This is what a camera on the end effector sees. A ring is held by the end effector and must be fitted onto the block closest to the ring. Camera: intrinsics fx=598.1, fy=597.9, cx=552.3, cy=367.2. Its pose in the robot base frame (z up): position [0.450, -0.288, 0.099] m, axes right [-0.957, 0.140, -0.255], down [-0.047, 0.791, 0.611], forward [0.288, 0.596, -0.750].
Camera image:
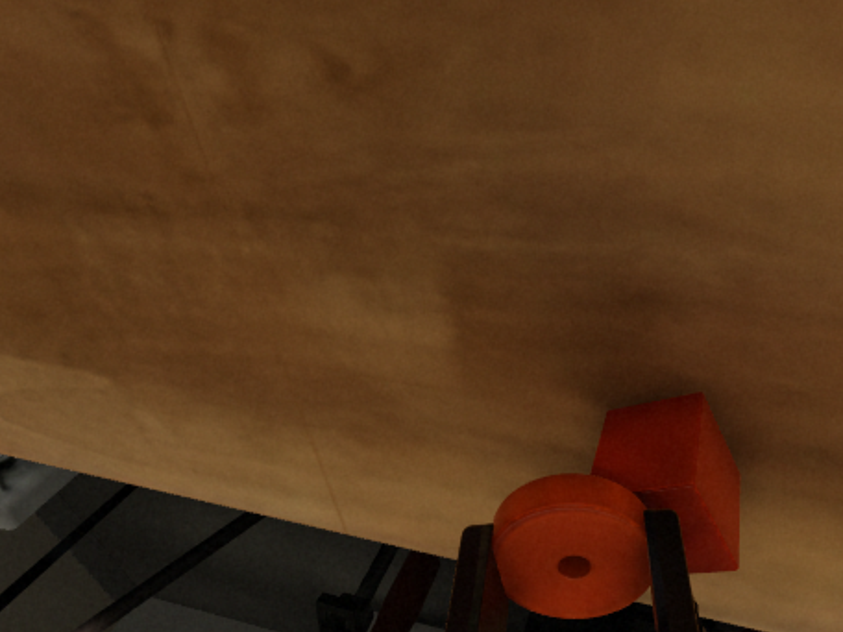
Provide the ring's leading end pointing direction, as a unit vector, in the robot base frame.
[0.24, 0.10, -0.97]
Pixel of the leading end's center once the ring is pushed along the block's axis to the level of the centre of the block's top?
[580, 502]
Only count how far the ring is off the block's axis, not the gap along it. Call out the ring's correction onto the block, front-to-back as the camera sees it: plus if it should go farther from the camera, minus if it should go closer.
+5.3 mm
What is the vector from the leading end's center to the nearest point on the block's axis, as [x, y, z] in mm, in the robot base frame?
[-19.0, 9.3, 0.0]
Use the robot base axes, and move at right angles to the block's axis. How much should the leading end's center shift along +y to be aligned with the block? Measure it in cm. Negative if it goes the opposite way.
0.93
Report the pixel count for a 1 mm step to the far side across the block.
2.5
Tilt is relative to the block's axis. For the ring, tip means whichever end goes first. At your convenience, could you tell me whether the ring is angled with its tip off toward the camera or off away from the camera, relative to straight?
Away
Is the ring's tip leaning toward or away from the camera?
It's leaning away from the camera.
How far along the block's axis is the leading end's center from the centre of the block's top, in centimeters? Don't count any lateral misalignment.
0.86 cm
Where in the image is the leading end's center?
[572, 532]
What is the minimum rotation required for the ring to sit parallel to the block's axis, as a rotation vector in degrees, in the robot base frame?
[-6, 14, 0]
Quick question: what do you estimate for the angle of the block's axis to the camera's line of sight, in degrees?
54
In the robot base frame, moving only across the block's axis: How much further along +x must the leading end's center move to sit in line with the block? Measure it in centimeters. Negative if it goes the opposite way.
-1.90
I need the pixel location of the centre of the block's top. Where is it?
[661, 536]
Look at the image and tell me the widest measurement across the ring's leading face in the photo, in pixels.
160
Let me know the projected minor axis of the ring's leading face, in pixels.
113
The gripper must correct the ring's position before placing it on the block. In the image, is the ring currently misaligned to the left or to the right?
To the left
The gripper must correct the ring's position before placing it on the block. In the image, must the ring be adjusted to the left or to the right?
To the right
